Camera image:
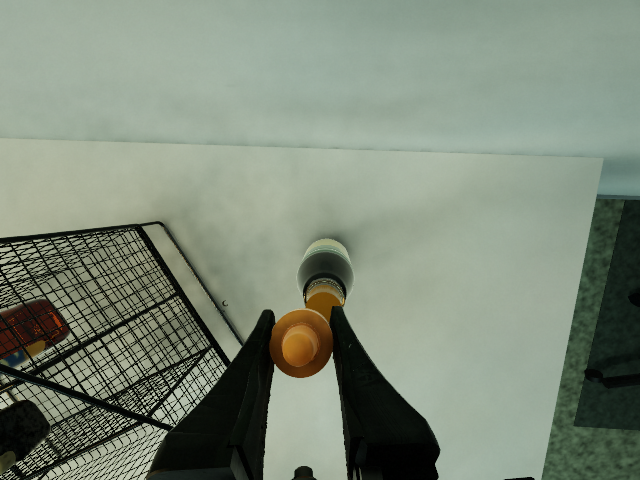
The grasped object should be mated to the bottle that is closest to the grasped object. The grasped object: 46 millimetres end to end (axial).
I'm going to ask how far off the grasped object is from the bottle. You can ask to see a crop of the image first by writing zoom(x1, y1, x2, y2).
zoom(200, 240, 430, 470)
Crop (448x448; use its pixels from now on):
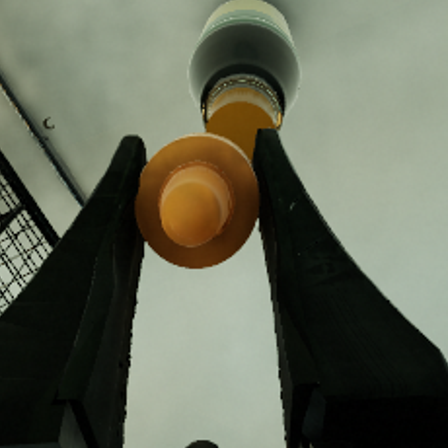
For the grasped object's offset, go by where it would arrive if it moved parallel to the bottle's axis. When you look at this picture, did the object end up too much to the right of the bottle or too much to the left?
left
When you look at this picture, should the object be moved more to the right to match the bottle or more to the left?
right
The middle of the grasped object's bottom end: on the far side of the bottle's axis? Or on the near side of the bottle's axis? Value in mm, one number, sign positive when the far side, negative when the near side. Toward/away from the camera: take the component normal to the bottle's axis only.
-0.7
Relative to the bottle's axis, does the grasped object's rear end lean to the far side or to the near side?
near side
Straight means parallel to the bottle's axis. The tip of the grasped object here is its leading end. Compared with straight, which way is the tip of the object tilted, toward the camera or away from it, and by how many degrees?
Away from the camera, 25.0°
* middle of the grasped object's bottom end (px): (200, 192)
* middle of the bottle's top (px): (240, 135)
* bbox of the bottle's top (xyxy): [204, 101, 276, 168]
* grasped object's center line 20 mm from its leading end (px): (197, 201)
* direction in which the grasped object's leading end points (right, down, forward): [-0.03, 0.27, 0.96]
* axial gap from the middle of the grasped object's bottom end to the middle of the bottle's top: 40.8 mm
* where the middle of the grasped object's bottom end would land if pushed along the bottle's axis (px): (212, 130)
